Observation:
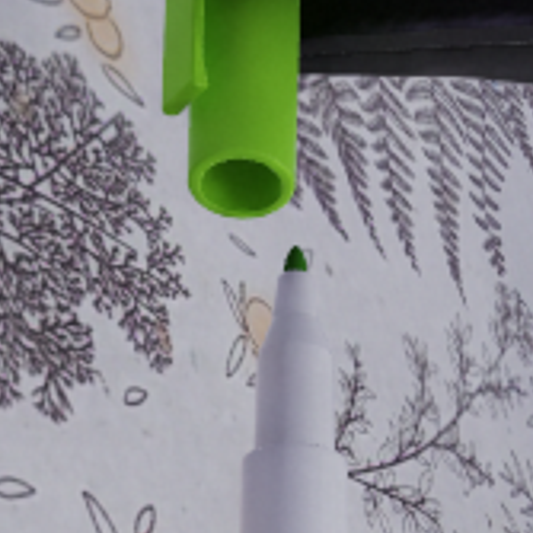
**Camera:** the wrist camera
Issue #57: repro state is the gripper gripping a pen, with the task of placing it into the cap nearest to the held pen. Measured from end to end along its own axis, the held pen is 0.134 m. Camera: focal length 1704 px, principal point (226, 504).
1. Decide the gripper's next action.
Tilt the pen's back end 7° nearer to the camera, pivoting on its leading end. Move the pen 5.8 mm to the left. Then slide it straight in.
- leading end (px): (295, 246)
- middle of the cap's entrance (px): (240, 185)
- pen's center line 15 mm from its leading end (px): (294, 381)
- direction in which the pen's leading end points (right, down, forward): [0.02, -0.93, 0.35]
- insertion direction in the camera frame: [0.03, -0.88, 0.47]
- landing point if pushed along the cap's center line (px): (296, 188)
